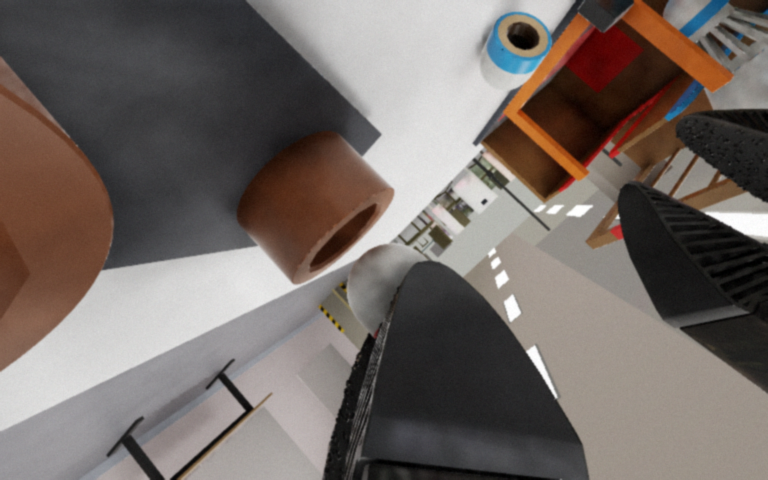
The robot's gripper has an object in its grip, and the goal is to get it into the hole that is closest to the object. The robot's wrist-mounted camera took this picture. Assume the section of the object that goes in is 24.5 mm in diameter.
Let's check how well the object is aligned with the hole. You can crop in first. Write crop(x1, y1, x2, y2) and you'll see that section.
crop(270, 170, 430, 330)
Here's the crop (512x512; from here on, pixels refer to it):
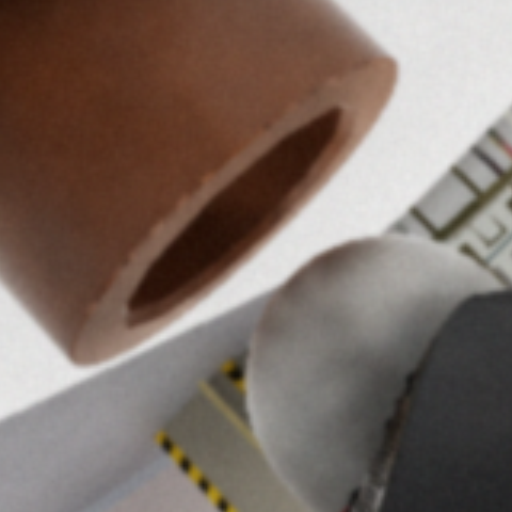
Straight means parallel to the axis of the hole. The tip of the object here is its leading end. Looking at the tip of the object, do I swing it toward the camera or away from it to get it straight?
Toward
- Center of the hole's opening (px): (245, 217)
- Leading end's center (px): (293, 280)
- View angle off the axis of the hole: 79°
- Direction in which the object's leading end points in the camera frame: [-0.70, -0.67, 0.27]
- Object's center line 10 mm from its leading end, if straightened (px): (365, 356)
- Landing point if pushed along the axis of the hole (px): (238, 223)
